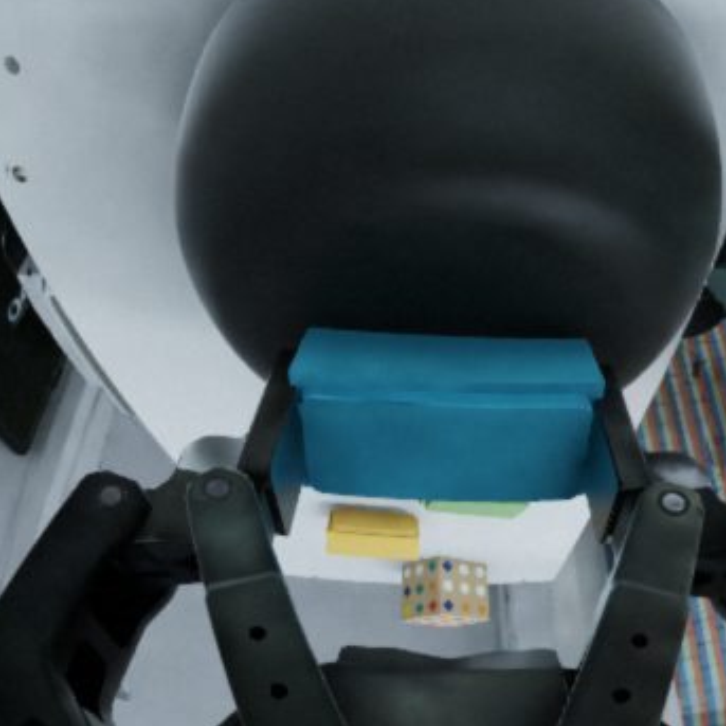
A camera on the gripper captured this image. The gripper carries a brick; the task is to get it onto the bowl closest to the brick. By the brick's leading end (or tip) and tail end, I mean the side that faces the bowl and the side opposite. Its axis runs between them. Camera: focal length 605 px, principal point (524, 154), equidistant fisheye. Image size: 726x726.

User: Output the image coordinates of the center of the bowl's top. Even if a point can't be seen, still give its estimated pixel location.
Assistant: (443, 355)
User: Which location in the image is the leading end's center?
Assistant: (445, 394)
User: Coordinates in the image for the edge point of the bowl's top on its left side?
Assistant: (242, 343)
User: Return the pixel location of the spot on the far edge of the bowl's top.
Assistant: (443, 444)
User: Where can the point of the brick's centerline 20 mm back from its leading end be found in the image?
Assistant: (445, 445)
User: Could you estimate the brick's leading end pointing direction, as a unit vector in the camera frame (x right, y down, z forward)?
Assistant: [-0.11, -0.19, 0.98]
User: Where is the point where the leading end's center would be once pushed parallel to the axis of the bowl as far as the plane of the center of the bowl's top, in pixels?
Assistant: (445, 364)
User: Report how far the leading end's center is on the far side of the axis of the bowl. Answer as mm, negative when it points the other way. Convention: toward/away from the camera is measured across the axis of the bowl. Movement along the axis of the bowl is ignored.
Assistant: 4
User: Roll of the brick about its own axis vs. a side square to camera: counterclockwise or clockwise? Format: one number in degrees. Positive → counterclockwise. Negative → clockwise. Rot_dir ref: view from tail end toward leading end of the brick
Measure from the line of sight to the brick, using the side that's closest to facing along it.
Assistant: -1
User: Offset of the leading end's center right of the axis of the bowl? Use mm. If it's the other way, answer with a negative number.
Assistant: 1
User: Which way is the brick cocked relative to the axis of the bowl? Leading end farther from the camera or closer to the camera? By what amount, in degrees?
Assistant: Farther, 26°
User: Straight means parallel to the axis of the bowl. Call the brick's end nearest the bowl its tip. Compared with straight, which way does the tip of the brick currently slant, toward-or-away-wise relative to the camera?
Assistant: Away from the camera
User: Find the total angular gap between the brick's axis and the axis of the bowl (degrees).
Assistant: 26°
